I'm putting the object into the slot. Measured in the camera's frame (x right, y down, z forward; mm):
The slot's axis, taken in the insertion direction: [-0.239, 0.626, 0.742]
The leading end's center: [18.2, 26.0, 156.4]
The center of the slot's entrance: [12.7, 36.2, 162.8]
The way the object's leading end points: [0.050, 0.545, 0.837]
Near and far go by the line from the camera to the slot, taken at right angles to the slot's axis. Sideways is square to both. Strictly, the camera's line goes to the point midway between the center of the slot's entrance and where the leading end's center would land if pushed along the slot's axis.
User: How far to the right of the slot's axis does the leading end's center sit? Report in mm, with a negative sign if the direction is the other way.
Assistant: 0.2
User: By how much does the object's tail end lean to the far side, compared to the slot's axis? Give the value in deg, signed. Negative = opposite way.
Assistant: -15
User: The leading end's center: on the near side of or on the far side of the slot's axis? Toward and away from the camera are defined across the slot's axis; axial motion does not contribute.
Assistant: Far side
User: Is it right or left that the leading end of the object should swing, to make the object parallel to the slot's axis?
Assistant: Left
